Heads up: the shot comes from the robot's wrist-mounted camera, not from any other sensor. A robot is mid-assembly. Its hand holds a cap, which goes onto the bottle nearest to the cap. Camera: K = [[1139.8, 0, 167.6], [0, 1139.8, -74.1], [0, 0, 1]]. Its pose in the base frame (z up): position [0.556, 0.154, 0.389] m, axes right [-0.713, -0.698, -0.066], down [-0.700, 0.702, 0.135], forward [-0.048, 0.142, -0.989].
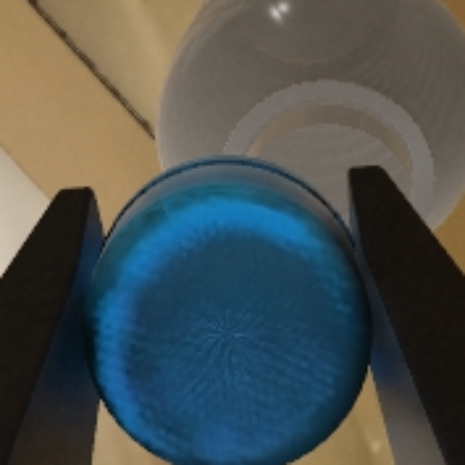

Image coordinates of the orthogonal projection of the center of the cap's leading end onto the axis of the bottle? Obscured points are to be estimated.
(346,313)
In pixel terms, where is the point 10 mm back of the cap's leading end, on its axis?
(228,315)
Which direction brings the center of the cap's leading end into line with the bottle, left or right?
right
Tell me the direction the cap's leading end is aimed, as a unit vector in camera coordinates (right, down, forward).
[0.07, 0.03, 1.00]
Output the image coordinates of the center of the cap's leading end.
(229,289)
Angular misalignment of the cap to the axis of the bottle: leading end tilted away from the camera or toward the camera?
away
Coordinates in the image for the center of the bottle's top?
(326,209)
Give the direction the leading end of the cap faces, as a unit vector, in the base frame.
[-0.12, 0.11, -0.99]
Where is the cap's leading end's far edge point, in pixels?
(240,425)
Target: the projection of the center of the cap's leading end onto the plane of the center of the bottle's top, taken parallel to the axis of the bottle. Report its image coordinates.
(232,190)
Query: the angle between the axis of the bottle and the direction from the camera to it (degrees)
22
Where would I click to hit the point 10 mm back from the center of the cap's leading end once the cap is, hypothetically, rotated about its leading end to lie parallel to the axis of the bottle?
(228,330)
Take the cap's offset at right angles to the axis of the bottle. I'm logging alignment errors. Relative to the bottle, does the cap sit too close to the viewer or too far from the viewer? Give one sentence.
It sits too close to the viewer.
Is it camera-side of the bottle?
Yes.
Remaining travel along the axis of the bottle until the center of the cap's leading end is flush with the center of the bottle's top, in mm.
32.6 mm
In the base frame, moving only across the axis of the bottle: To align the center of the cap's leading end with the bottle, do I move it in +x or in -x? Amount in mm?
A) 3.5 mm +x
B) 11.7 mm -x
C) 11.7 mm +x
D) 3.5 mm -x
B
